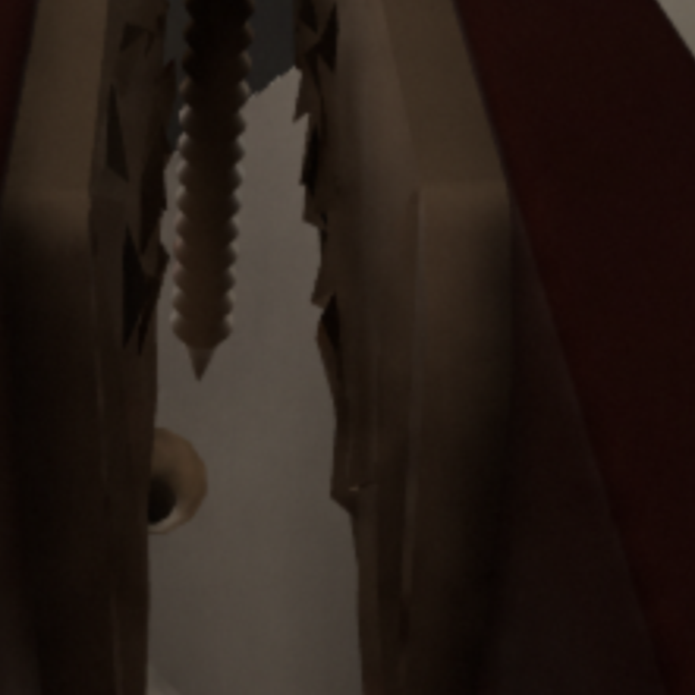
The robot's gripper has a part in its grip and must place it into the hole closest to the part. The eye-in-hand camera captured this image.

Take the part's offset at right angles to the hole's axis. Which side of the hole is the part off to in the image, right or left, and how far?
Right, 2.7 mm
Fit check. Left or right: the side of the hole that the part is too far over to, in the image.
Right
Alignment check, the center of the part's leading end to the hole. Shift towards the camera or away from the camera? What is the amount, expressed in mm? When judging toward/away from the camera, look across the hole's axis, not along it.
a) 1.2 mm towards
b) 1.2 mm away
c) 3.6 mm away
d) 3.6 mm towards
c
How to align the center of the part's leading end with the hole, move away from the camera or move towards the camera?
Away
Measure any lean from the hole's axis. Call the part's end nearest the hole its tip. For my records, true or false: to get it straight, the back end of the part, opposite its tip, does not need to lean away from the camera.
True
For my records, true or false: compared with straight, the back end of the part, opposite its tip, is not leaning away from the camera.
False
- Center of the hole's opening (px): (148, 479)
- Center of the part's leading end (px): (198, 383)
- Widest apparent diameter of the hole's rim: 99 px
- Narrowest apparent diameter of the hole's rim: 90 px
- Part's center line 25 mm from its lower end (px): (218, 28)
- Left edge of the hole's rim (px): (98, 476)
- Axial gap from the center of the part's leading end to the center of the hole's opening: 14.9 mm
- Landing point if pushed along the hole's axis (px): (188, 533)
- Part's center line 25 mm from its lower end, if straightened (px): (219, 56)
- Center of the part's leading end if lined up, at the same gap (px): (154, 329)
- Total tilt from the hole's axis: 5°
